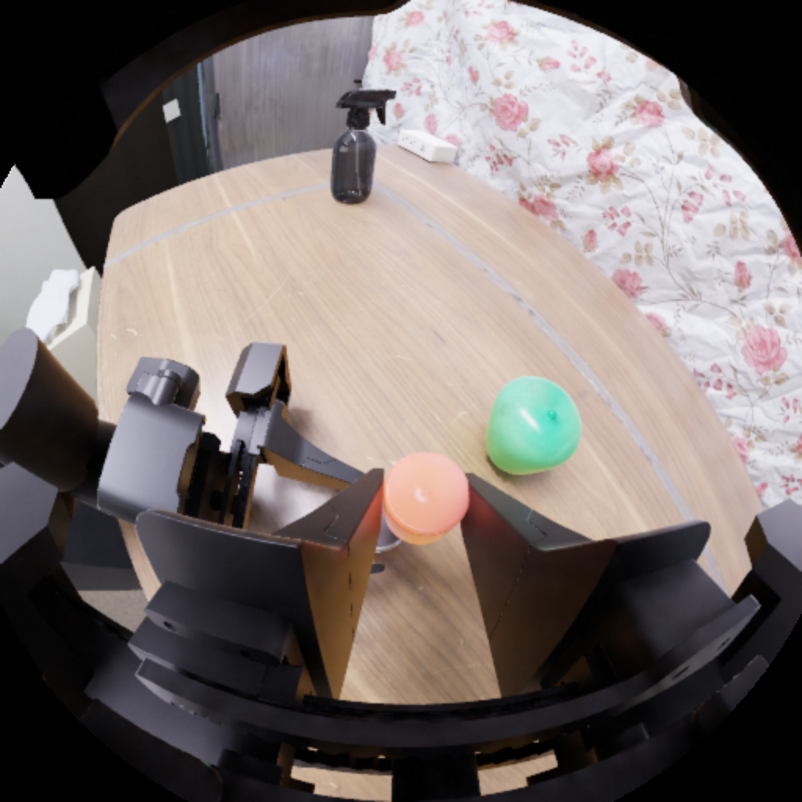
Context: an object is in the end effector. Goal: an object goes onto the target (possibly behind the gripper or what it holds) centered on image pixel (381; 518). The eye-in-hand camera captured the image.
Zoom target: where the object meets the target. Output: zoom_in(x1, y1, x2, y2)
zoom_in(280, 420, 500, 640)
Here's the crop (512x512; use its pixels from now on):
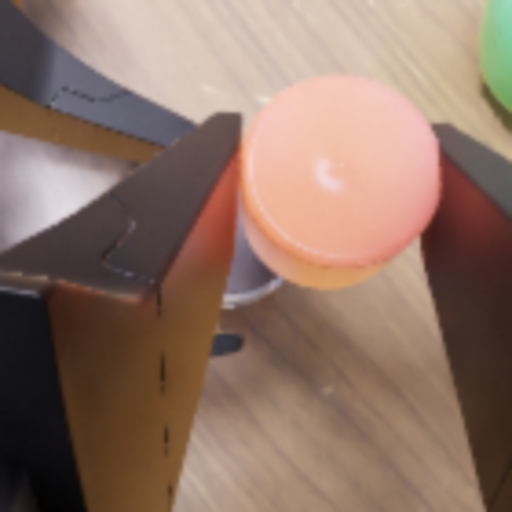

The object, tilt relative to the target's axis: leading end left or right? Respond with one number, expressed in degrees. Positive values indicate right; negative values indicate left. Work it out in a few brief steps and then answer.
Leading end at (326, 206)
20 mm back along its center line: (339, 175)
If it were straight, that would be at (359, 184)
The difference has a component of 19.0 px left
At about 7.16 px/mm, that's 19.0 / 7.16 = 2.7 mm
Its back end leans asin(2.7 / 20) = 8° that way, so its leading end points right
Answer: 8

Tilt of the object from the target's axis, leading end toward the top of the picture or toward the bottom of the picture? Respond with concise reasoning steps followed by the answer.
Leading end at (326, 206)
20 mm back along its center line: (339, 175)
If it were straight, that would be at (359, 184)
The difference has a component of 8.6 px toward the top of the picture
At about 7.11 px/mm, that's 8.6 / 7.11 = 1.2 mm
Its back end leans asin(1.2 / 20) = 3° that way, so its leading end points toward the bottom of the picture
Answer: Down

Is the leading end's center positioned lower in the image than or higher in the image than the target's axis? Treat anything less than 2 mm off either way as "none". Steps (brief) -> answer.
Leading end at (326, 206), target at (234, 229)
Gap along the axis ≈ 10.1 mm
Pushed straight on, it lands at (313, 215)
Its miss has a component of 16.2 px toward the top of the picture
Scale that way ≈ 5.62 px/mm
Offset = 16.2 / 5.62 = 2.9 mm
Answer: Higher

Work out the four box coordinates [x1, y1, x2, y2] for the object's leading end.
[240, 127, 410, 289]

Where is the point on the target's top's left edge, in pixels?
(161, 225)

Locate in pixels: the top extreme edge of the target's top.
(236, 159)

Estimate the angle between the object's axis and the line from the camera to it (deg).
13

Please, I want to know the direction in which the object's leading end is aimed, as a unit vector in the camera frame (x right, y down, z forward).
[-0.03, 0.53, 0.85]

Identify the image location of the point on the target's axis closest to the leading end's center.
(241, 221)

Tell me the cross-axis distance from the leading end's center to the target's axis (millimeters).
13.9
